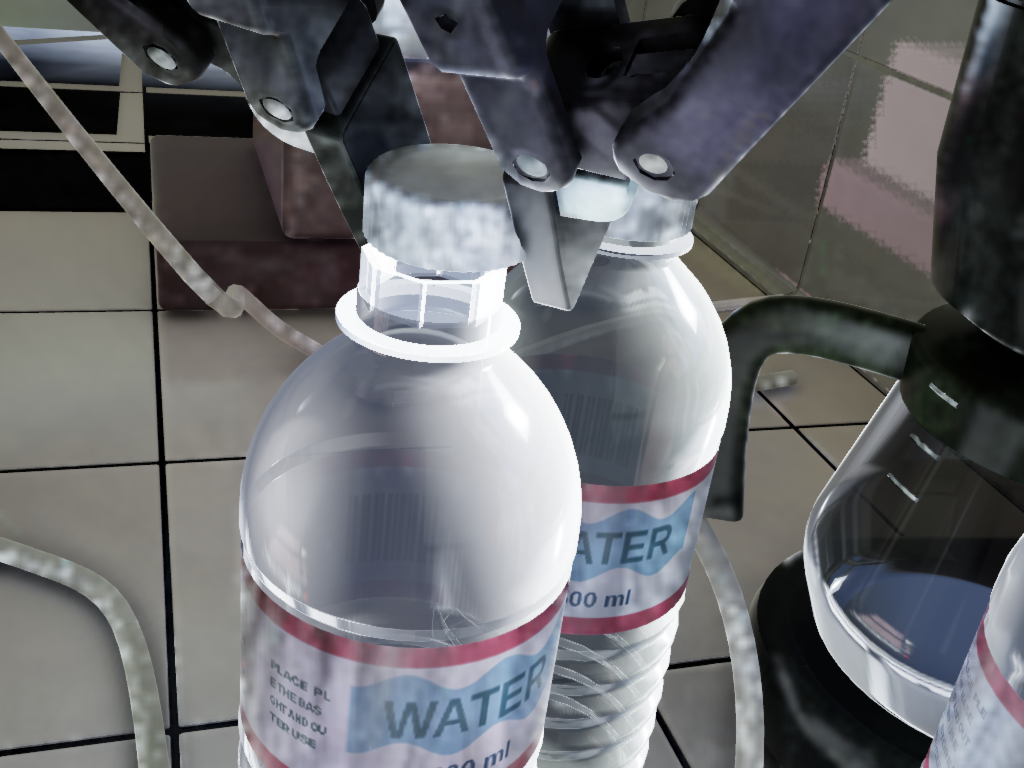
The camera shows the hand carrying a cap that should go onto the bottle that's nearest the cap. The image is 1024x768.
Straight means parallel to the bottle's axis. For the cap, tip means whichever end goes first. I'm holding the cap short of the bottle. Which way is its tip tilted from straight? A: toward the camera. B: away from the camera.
B
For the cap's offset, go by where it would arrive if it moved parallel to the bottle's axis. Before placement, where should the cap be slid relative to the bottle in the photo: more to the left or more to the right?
It should be slid more to the left.
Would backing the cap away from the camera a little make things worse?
Yes
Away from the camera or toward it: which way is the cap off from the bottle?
away
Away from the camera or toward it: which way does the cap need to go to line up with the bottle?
toward
